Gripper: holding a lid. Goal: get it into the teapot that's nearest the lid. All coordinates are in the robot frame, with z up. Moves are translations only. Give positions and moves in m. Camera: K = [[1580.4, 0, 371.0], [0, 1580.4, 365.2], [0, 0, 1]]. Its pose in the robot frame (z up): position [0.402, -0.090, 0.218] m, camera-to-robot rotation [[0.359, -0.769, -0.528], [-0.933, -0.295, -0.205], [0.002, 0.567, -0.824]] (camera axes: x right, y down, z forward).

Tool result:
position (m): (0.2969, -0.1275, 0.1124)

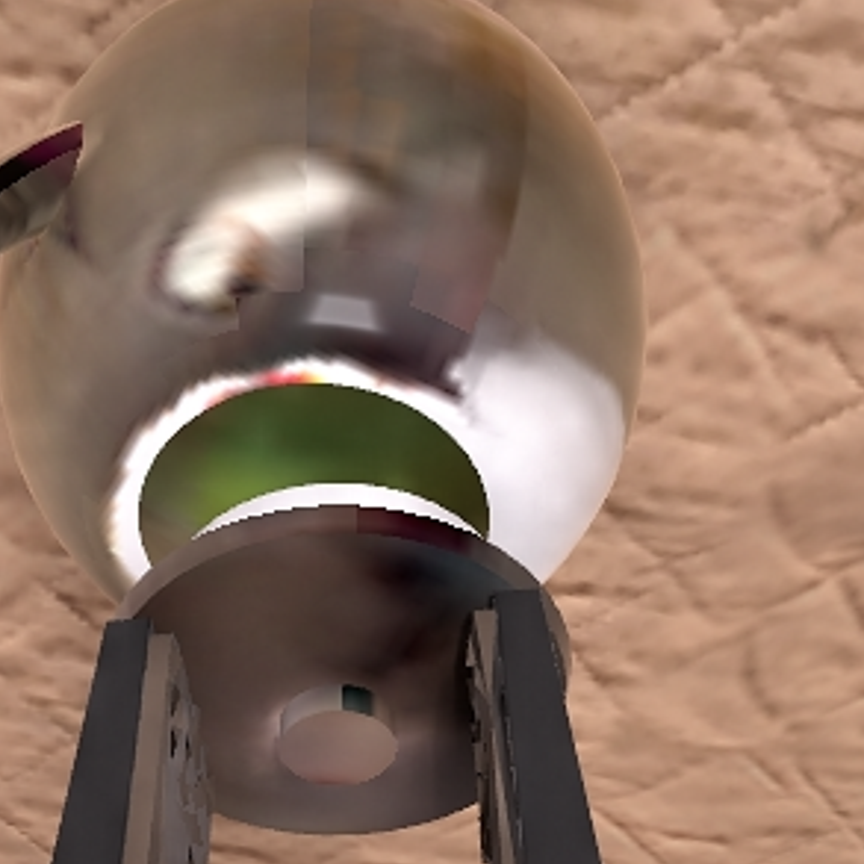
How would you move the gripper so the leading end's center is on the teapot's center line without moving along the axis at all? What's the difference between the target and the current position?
(-0.0041, 0.0016, 0.0000)
